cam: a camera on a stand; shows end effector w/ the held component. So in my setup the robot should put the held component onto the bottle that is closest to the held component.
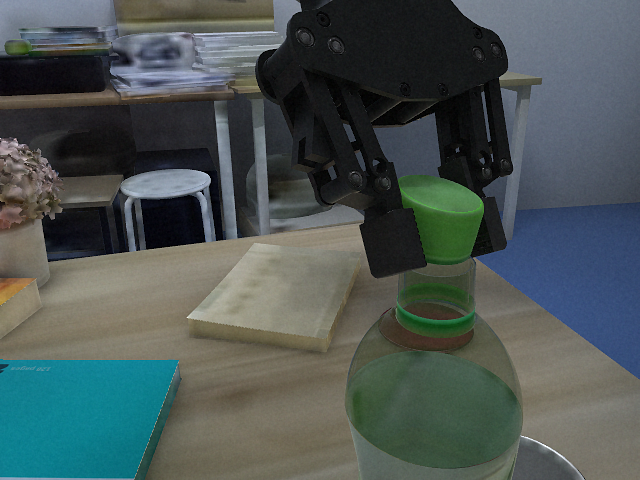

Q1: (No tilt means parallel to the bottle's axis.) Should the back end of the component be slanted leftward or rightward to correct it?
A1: It should be slanted leftward.
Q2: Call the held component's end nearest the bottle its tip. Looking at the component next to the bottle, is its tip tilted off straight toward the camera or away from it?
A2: Its tip is tilted off away from the camera.
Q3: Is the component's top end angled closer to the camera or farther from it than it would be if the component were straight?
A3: It's angled closer to the camera.
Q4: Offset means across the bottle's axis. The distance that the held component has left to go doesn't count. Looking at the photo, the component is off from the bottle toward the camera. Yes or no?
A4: No
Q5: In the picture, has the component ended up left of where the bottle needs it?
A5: Yes
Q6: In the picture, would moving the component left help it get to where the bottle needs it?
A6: No
